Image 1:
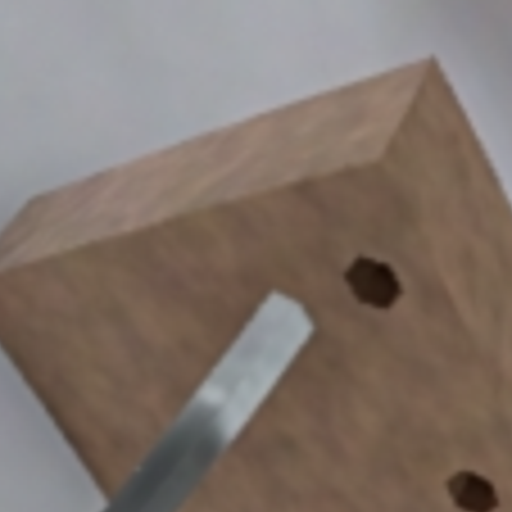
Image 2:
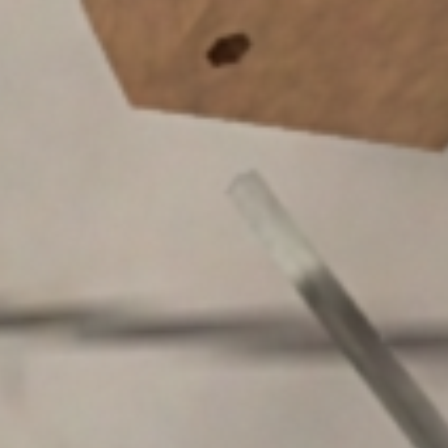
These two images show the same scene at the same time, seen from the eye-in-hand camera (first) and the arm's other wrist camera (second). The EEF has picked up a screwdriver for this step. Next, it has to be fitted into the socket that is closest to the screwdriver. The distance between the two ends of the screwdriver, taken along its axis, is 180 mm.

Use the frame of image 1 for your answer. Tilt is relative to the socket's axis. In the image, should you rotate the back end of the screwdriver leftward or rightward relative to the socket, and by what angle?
Rightward, 3.1°
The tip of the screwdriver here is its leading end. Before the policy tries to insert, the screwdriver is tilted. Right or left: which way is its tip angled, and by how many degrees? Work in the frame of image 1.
Right, 3.1 degrees
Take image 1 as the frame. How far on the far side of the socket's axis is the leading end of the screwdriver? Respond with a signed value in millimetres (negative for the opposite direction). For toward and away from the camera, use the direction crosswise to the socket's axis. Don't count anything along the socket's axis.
-6.3
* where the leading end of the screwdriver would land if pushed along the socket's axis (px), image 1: [346, 217]
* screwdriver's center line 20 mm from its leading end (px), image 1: [198, 439]
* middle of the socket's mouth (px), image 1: [373, 283]
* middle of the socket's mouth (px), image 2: [228, 50]
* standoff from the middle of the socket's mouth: 19.9 mm
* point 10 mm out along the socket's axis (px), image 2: [254, 95]
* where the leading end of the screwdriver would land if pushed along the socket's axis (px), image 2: [191, 89]
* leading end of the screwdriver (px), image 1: [288, 315]
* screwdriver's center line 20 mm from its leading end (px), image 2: [315, 286]
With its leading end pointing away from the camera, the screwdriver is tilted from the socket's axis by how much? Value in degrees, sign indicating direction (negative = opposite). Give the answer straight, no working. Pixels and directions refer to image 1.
-6.6
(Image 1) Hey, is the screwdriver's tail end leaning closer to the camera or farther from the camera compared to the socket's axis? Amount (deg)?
6.6° farther
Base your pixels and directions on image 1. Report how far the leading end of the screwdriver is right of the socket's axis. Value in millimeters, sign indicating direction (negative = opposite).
-6.4
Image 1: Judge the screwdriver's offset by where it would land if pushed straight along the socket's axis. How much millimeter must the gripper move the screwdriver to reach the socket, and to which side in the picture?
6.4 mm to the right
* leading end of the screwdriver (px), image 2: [242, 183]
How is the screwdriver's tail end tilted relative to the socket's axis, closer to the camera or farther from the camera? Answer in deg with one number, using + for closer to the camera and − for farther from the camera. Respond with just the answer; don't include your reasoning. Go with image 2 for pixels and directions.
-5.0
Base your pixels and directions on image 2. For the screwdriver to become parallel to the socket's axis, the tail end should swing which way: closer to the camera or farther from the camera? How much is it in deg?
5.0° closer
